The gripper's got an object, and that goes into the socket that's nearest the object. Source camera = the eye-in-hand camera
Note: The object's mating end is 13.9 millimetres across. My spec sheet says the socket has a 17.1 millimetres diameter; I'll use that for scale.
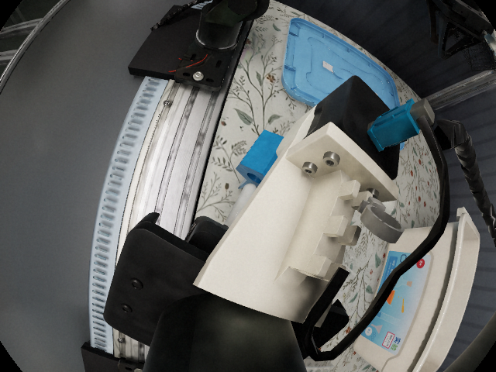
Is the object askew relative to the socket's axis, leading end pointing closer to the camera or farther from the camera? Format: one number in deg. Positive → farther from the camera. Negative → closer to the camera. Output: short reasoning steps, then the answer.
If it were straight, the object would be seen about 74° from end-on
It's seen about 68° from end-on
Its tail end leans 74 - 68 = 6° closer to the camera, so its leading end points farther from the camera
Final answer: 6
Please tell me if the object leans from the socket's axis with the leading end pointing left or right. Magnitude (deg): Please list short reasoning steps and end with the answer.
Leading end at (253, 184)
30 mm back along its center line: (238, 212)
If it were straight, that would be at (235, 211)
The difference has a component of 3.1 px right
At about 1.11 px/mm, that's 3.1 / 1.11 = 2.8 mm
Its tail end leans asin(2.8 / 30) = 5° that way, so its leading end points left
Final answer: 5° left
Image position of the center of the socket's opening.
(254, 178)
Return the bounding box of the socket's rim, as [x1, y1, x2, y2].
[246, 172, 262, 183]
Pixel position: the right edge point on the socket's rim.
(262, 183)
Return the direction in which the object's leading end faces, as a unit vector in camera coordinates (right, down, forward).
[0.43, -0.82, 0.36]
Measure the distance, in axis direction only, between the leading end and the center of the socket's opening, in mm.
5.1
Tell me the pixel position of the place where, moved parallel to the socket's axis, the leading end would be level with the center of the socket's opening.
(256, 180)
